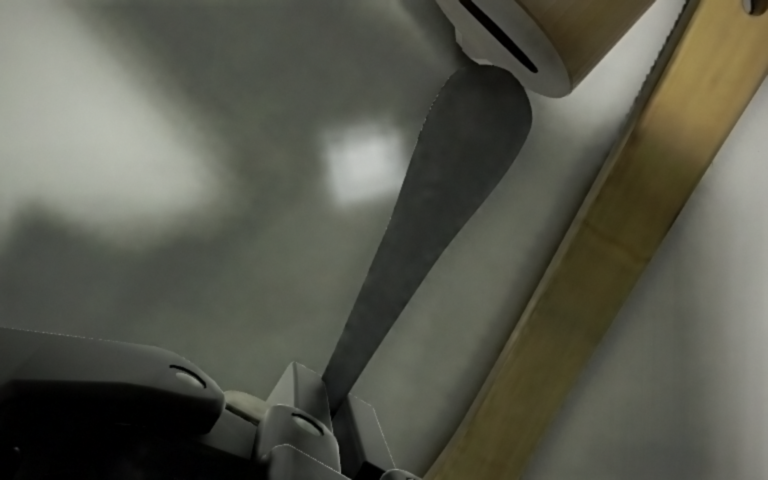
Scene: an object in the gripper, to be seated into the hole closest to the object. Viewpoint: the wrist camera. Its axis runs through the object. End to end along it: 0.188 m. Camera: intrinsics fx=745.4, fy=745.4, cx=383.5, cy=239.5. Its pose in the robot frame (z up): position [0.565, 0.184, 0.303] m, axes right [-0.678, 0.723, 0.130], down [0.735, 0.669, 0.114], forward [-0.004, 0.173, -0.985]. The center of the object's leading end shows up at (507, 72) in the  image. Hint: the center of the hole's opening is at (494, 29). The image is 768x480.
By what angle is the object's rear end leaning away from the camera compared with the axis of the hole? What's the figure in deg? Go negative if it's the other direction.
-14
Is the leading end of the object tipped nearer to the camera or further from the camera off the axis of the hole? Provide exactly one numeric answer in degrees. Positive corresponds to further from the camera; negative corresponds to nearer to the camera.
14
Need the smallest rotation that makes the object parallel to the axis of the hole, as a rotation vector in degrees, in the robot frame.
[0, 16, -10]
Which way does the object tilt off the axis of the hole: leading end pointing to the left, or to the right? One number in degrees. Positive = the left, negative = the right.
12
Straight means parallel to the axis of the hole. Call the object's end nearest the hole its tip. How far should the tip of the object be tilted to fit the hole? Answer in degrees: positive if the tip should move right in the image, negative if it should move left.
+12°
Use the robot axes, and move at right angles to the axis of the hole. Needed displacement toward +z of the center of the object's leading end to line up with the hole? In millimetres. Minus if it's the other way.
-1.5
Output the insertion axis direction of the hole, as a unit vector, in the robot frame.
[-1.00, 0.00, 0.00]
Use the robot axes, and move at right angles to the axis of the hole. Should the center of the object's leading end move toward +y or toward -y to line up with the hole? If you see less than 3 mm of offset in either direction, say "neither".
-y
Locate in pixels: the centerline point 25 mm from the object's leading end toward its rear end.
(456, 163)
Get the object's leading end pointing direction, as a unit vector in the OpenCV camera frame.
[0.48, -0.85, 0.24]
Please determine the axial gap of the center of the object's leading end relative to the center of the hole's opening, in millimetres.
5.1 mm
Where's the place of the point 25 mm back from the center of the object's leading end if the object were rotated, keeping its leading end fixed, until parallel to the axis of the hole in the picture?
(431, 154)
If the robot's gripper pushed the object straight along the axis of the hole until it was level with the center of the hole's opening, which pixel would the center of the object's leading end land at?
(522, 55)
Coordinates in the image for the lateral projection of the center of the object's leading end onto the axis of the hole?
(479, 46)
